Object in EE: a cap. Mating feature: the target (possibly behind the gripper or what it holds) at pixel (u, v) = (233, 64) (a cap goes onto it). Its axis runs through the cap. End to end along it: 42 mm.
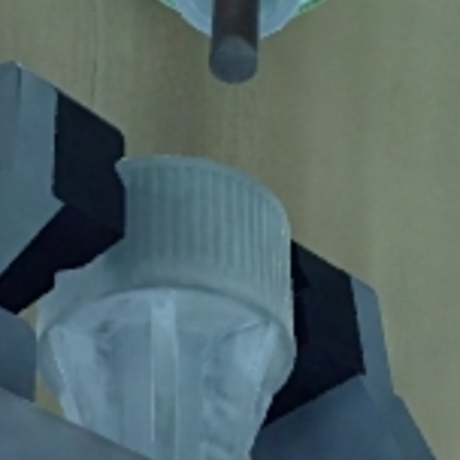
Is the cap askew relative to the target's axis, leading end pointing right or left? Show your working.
Leading end at (163, 236)
20 mm back along its center line: (165, 384)
If it were straight, that would be at (150, 357)
The difference has a component of 16.6 px right
At about 9.67 px/mm, that's 16.6 / 9.67 = 1.7 mm
Its tail end leans asin(1.7 / 20) = 5° that way, so its leading end points left
=> left
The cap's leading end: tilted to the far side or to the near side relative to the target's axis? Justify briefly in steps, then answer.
Leading end at (163, 236)
20 mm back along its center line: (165, 384)
If it were straight, that would be at (150, 357)
The difference has a component of 29.2 px to the far side
At about 7.04 px/mm, that's 29.2 / 7.04 = 4.1 mm
Its tail end leans asin(4.1 / 20) = 12° that way, so its leading end points to the near side
=> near side
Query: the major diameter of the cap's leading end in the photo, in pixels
251 px
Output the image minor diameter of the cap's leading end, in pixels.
161 px
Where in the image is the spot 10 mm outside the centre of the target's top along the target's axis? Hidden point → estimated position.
(231, 103)
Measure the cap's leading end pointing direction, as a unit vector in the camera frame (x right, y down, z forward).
[-0.01, -0.74, 0.67]
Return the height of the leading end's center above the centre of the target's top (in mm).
37.8 mm
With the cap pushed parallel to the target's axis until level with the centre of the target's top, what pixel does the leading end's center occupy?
(182, 66)
